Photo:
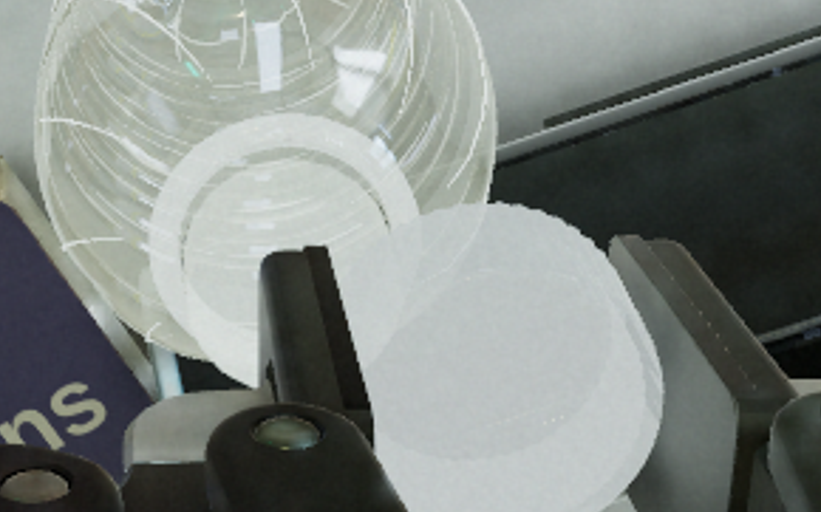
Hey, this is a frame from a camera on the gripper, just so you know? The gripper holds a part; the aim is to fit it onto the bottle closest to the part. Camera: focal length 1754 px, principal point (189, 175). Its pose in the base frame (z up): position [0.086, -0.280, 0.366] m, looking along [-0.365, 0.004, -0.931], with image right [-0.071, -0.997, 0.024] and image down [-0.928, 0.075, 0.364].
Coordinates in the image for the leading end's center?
(475, 343)

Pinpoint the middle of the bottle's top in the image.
(295, 297)

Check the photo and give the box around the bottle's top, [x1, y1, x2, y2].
[186, 196, 403, 393]

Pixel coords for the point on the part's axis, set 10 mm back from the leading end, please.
(495, 396)

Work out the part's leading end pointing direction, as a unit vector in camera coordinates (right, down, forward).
[-0.02, -0.38, 0.92]

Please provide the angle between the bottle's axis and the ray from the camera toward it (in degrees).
25.8

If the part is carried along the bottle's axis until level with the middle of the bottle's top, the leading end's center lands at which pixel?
(432, 231)

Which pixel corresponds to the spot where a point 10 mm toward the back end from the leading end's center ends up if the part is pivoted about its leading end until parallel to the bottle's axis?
(495, 394)

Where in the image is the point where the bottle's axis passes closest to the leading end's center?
(317, 417)

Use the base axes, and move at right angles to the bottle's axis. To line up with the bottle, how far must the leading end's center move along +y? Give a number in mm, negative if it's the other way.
+15

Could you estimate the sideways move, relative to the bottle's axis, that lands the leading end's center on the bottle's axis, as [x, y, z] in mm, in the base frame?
[-6.6, 15.2, 0.0]

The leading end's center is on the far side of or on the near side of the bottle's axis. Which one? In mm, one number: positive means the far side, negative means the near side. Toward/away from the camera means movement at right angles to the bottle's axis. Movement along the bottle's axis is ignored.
-3

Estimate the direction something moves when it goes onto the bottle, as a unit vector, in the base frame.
[0.00, 0.00, -1.00]

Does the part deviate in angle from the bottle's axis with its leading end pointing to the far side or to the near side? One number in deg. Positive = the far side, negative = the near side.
-1.1

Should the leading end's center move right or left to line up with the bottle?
Left

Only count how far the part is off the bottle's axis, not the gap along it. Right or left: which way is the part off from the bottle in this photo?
It's off to the right.
